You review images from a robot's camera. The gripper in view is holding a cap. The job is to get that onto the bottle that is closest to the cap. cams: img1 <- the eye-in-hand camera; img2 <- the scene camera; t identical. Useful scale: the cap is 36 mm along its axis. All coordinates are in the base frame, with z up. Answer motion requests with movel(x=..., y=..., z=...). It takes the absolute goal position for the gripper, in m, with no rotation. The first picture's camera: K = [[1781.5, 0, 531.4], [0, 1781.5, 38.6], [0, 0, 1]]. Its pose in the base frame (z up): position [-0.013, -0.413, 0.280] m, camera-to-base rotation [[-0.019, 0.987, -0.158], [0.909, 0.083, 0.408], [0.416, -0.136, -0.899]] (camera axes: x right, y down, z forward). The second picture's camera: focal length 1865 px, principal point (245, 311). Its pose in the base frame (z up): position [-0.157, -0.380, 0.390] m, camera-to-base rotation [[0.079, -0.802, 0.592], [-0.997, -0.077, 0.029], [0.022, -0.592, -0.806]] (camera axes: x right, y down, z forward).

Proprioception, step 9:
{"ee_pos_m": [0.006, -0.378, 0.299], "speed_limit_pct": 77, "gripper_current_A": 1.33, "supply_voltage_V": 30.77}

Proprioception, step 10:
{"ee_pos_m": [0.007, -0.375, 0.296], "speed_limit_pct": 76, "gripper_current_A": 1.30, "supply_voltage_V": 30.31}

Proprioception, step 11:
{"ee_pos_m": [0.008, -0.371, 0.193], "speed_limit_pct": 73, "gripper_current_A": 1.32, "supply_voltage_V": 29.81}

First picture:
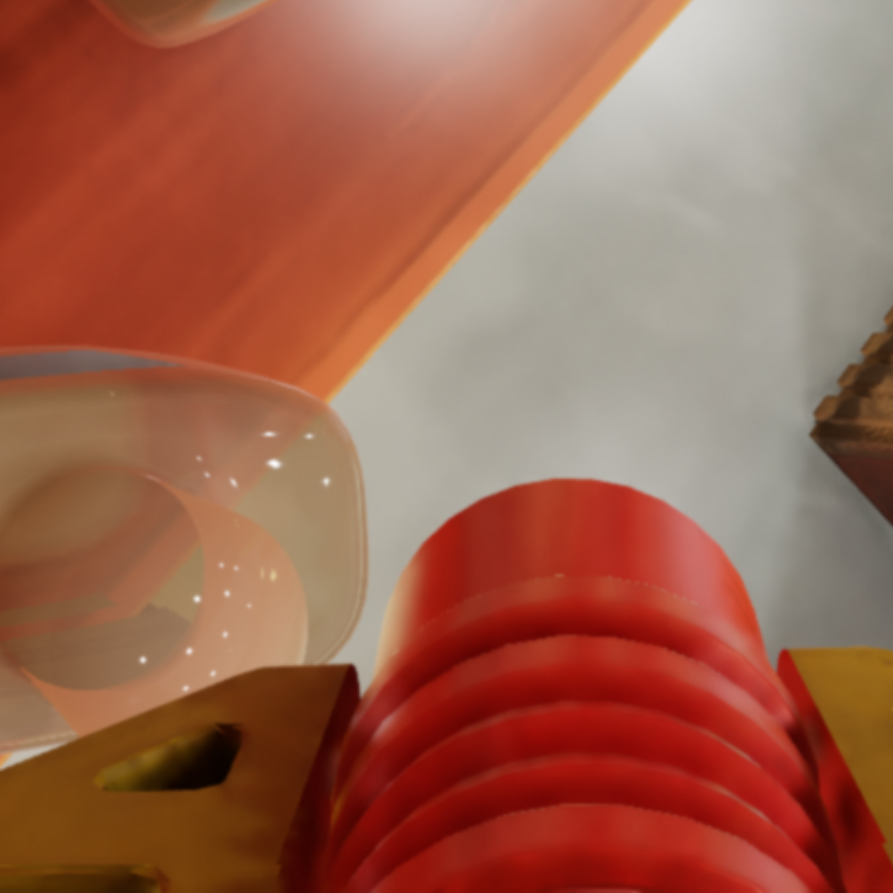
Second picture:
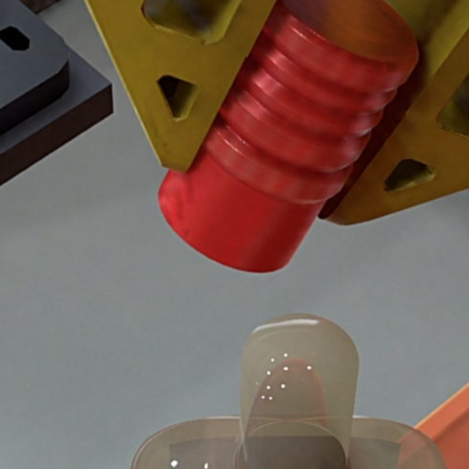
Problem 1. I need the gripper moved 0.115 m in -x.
movel(x=-0.107, y=-0.371, z=0.193)
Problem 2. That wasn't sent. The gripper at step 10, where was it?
[0.007, -0.375, 0.296]
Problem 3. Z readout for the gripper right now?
0.193
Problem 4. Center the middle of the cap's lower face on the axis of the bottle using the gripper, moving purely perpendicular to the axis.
movel(x=0.012, y=-0.383, z=0.193)
